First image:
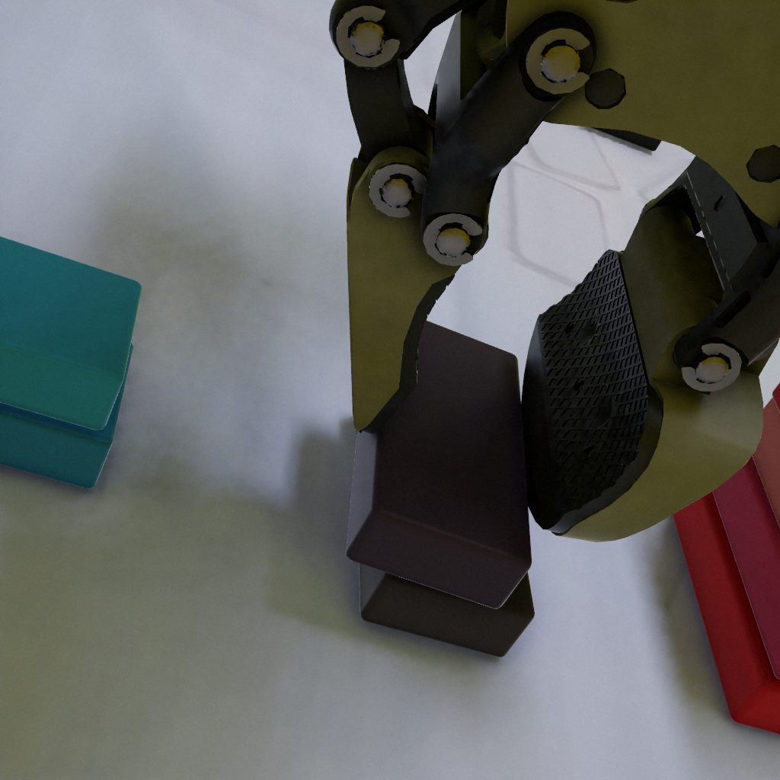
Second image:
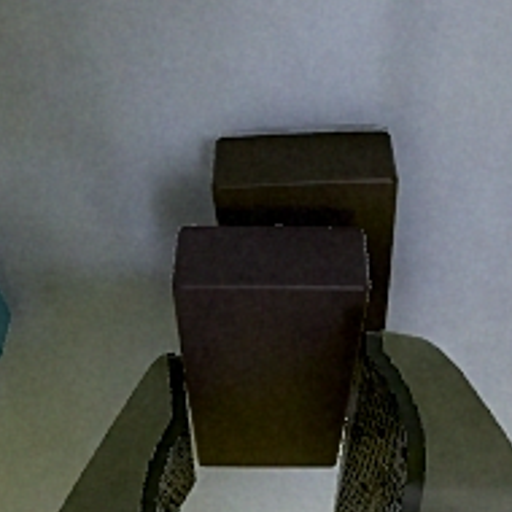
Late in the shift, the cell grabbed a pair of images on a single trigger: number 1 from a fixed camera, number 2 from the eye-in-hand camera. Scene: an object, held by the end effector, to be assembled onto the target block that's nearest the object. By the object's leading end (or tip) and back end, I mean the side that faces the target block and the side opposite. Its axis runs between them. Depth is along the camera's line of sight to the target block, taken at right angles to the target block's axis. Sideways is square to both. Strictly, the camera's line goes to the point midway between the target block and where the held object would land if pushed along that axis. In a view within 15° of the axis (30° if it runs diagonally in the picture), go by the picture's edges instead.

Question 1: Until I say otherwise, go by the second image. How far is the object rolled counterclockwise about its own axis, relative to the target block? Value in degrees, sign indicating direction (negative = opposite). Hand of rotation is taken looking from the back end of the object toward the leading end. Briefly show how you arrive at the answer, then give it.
Across its leading end, its midline runs from (189, 335) to (347, 336)
Matched to the target block, that would run from (190, 339) to (348, 333)
So it's rolled about 4° clockwise
=> -4

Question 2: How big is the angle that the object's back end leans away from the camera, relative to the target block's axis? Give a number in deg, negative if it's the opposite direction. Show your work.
If it were straight, the object would be seen about 53° from end-on
It's seen about 54° from end-on
Its back end leans 54 - 53 = 1° farther from the camera, so its leading end points closer to the camera
=> 1

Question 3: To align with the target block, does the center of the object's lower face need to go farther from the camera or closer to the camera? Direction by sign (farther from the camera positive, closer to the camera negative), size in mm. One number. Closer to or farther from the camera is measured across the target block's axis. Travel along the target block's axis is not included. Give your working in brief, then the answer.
The second image: leading end at (268, 336), target block at (309, 303)
The first image: leading end at (425, 470), target block at (451, 481)
Let g be the gap along the axis, d the offset away from the second image's camera, and s the offset to the right in the second image
s ≈ -7.5 mm
In the second image it looks 5.7 mm out along the axis: 0.77 g + 0.64 d + 0.02 s = 5.7
In the first image it looks -0.8 mm out along the axis: 0.81 g - 0.54 d + 0.23 s = -0.8
Solving: g = 4.0 mm, d = 4.3 mm
=> -4.3

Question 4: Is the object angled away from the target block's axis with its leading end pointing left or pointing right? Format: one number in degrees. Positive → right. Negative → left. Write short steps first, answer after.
Leading end at (268, 336)
10 mm back along its center line: (268, 381)
If it were straight, that would be at (268, 381)
The difference has a component of 0.1 px left
At about 5.65 px/mm, that's 0.1 / 5.65 = 0.0 mm
Its back end leans asin(0.0 / 10) = 0° that way
=> 0
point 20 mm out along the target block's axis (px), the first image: (498, 407)
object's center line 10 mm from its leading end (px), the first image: (448, 433)
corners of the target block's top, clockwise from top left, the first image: (375, 364), (503, 406), (539, 619), (386, 576)
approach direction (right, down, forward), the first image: [-0.40, 0.73, 0.56]
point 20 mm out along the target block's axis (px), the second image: (312, 395)
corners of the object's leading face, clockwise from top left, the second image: (175, 222), (365, 224), (334, 417), (200, 416)
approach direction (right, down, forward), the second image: [0.00, -0.85, 0.53]
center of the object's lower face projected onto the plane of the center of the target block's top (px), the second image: (268, 318)
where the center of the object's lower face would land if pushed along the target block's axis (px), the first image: (416, 485)
